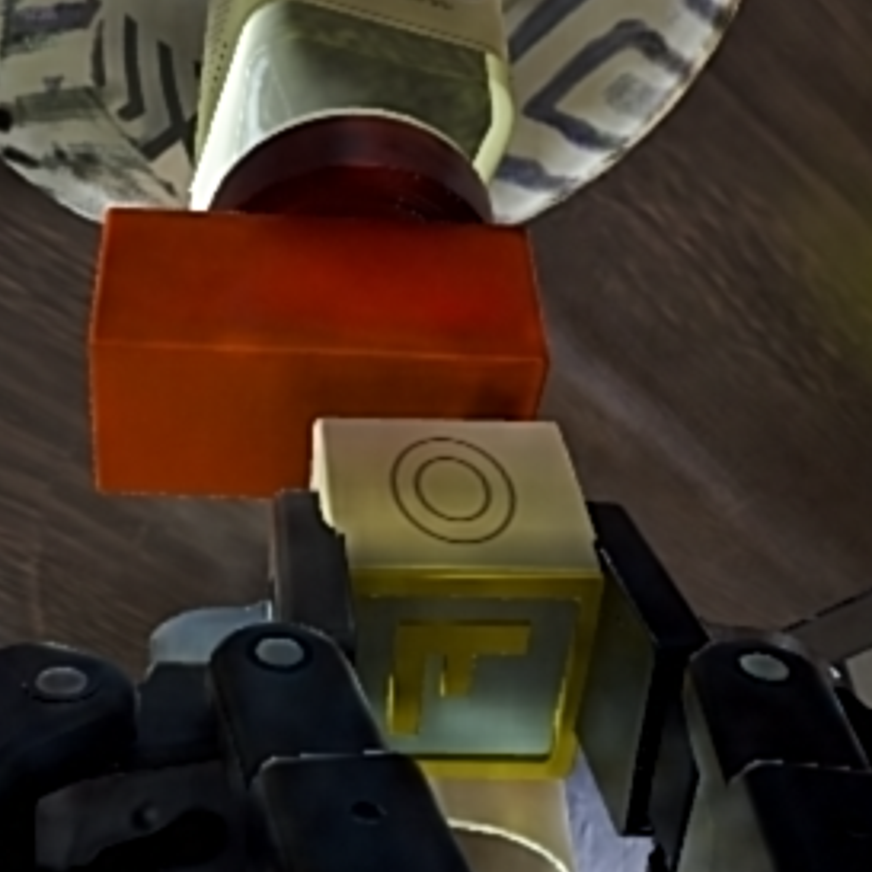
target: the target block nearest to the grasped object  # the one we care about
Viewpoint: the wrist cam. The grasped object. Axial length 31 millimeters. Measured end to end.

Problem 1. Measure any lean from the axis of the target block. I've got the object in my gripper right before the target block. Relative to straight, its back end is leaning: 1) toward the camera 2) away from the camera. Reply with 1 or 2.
1
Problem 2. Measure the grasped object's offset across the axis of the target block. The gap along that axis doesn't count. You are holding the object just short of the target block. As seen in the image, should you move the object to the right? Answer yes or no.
No
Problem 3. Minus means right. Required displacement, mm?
14.0 mm
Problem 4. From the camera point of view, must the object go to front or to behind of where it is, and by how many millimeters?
To behind, 1.5 mm
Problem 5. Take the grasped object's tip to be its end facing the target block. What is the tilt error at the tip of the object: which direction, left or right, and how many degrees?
Left, 3°
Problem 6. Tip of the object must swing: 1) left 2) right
2
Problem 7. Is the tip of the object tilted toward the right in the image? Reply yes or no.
no
